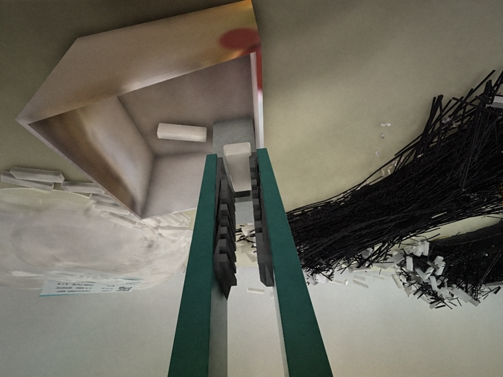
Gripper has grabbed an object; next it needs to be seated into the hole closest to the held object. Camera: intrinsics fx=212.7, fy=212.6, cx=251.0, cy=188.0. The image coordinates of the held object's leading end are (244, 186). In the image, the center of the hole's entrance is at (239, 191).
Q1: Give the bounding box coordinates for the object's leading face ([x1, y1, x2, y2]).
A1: [233, 180, 254, 192]
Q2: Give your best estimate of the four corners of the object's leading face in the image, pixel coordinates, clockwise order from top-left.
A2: (233, 183), (253, 180), (254, 190), (234, 192)
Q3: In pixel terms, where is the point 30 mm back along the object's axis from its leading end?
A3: (237, 151)
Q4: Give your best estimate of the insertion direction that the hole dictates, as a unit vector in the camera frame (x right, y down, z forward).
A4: [0.08, 0.53, 0.84]
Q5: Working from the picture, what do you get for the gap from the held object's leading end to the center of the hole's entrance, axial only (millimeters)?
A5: 7.4 mm
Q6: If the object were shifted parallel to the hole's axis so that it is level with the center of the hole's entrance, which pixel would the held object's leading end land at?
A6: (245, 193)
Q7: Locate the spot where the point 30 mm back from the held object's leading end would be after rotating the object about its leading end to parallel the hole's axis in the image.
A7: (235, 146)
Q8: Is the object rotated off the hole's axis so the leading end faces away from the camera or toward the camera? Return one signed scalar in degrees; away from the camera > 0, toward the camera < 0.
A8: 5
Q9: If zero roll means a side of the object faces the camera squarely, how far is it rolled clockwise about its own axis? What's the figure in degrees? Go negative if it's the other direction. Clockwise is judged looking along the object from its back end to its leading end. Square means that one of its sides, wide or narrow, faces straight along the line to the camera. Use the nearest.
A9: 4
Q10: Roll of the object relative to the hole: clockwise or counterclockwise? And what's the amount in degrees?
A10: Counterclockwise, 1°
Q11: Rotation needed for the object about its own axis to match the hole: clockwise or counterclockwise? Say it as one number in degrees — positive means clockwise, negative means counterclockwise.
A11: 1
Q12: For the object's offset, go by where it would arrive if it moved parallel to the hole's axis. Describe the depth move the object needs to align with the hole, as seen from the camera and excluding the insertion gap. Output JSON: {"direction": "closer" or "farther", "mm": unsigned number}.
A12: {"direction": "farther", "mm": 2.1}
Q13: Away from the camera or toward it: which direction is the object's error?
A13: Toward the camera.
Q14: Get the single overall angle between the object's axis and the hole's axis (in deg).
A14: 5°
